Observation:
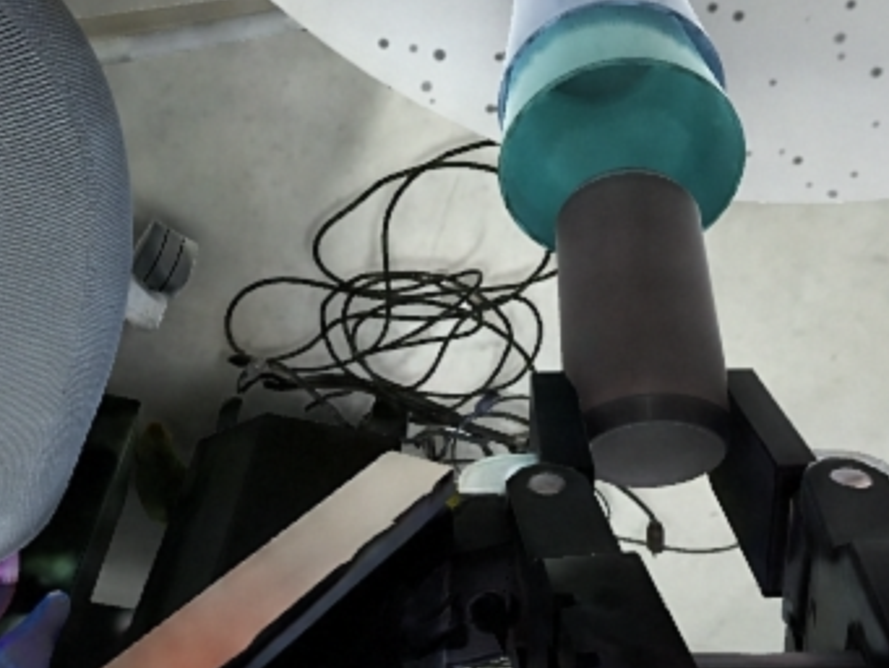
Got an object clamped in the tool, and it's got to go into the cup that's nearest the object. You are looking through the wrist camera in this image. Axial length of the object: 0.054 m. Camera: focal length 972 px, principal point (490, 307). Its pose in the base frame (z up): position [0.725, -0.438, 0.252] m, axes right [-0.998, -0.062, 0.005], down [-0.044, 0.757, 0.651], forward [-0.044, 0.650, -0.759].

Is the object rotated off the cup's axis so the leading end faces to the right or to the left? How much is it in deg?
right, 3 degrees

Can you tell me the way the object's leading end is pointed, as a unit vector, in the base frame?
[0.01, -0.22, -0.98]

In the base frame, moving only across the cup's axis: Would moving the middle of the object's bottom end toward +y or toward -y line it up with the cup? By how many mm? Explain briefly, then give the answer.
Move to the right ≈ 0.6 mm, along [-0.95, -0.30, 0.00]
Move further from the camera ≈ -6.4 mm, along [-0.30, 0.95, 0.00]
y: 0.6 × -0.3 + -6.4 × 0.95 = -6.3 mm
Answer: -y, 6.3 mm

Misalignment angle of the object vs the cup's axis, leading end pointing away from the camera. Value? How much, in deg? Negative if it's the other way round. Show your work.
If it were straight, the object would be seen about 36° from end-on
It's seen about 48° from end-on
Its back end leans 48 - 36 = 12° further from the camera, so its leading end points nearer to the camera
Answer: -12

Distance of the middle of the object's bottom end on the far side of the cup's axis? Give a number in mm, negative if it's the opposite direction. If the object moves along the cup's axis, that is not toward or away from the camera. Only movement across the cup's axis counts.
6.4

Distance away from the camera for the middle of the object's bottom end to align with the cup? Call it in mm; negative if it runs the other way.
-6.4

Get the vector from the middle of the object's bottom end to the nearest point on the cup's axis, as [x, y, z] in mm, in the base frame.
[1.3, -6.3, 0.0]

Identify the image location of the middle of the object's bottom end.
(625, 209)

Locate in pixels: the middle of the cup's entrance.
(621, 170)

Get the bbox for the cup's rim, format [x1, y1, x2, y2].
[504, 62, 738, 261]

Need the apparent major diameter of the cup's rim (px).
237 px

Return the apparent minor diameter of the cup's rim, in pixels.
194 px

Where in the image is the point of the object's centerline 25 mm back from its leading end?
(636, 313)

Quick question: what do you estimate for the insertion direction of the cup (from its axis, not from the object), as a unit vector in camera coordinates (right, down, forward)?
[0.00, -0.65, 0.76]

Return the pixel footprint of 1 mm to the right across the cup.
5.2

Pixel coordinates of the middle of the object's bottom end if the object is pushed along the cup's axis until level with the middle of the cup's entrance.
(622, 197)
